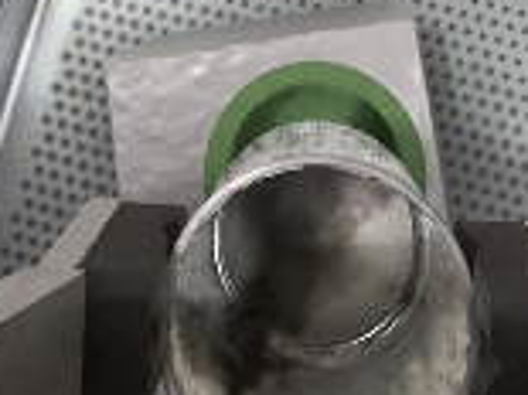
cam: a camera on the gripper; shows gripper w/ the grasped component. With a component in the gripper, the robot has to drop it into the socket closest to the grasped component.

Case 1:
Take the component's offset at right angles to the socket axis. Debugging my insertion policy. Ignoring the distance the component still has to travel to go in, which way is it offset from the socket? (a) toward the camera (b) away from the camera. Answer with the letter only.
a
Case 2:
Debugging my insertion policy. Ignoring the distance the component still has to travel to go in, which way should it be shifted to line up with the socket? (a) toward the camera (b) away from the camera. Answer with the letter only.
b
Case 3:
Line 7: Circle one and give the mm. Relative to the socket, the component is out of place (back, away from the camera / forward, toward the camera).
Forward, toward the camera, 2.4 mm
